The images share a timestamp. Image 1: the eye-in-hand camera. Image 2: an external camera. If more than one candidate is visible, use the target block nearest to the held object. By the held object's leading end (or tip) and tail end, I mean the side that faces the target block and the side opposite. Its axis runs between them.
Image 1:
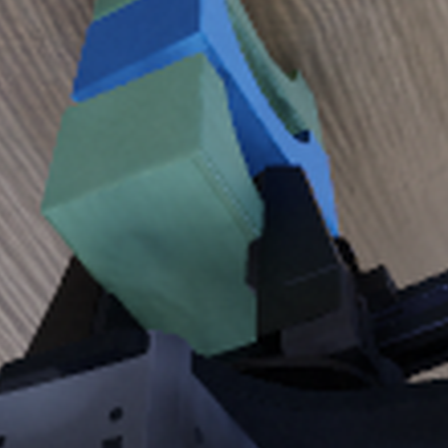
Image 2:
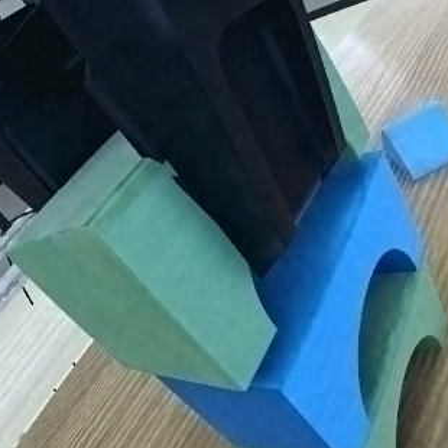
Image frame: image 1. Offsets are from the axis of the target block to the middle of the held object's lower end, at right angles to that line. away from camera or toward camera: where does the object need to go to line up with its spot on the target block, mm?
toward camera, 2.1 mm
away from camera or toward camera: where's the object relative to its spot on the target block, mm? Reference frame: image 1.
away from camera, 2.1 mm
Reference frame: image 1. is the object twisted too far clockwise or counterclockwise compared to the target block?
clockwise
